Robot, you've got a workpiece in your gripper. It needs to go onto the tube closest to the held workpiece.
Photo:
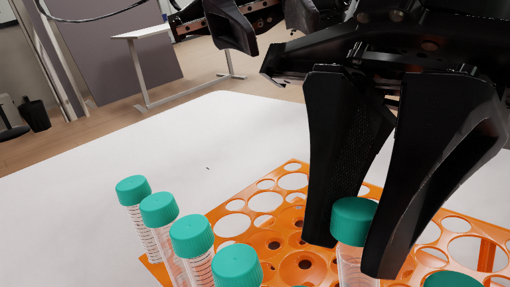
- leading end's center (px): (356, 231)

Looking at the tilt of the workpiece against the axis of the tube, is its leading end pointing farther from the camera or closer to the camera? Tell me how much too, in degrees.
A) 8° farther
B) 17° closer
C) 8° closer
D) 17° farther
C

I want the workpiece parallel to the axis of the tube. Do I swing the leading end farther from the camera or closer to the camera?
farther
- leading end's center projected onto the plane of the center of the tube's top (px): (356, 238)

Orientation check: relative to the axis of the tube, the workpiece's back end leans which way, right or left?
right

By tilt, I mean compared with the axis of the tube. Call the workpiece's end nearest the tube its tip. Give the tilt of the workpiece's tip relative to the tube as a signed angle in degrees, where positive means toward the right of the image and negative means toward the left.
-6°
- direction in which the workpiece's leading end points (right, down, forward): [0.05, 0.95, 0.32]

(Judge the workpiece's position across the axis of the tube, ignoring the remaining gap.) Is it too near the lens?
No

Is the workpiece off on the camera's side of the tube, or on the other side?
the other side
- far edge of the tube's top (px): (356, 236)
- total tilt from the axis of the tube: 10°
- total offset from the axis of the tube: 6.7 mm
